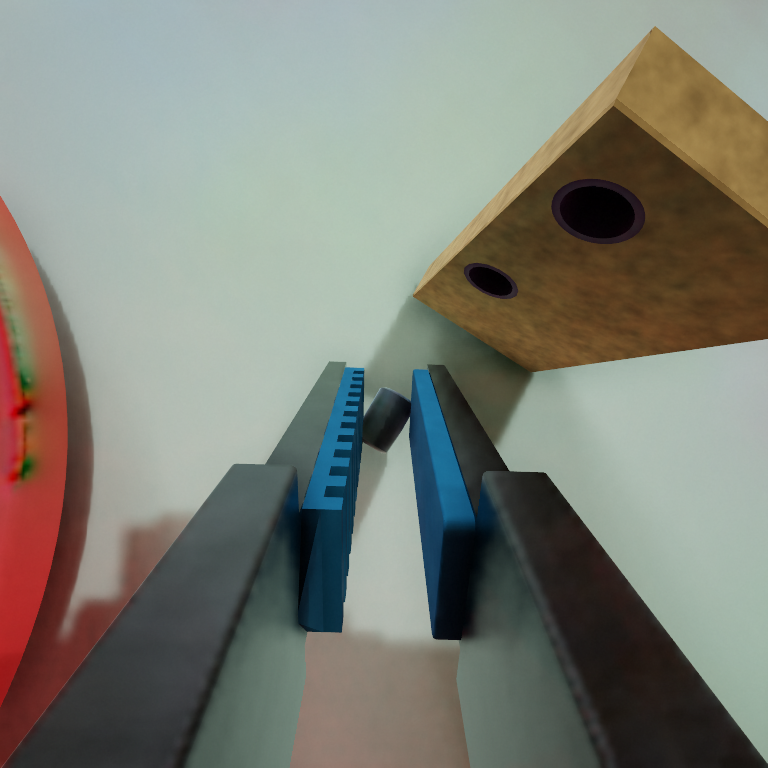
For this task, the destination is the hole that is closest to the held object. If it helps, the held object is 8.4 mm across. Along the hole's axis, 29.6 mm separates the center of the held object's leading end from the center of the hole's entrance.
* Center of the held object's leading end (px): [398, 395]
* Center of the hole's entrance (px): [490, 281]
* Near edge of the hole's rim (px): [496, 271]
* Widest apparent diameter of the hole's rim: 47 px
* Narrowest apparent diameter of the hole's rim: 22 px
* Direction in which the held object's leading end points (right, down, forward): [0.50, -0.85, 0.14]
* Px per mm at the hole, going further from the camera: 2.3
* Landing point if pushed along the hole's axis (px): [462, 281]
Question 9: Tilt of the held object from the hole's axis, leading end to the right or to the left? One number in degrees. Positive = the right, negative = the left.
1
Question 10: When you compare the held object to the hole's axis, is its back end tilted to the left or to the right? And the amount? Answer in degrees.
Left, 1°
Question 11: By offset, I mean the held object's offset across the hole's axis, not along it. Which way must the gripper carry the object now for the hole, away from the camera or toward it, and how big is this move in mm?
Toward the camera, 6 mm.
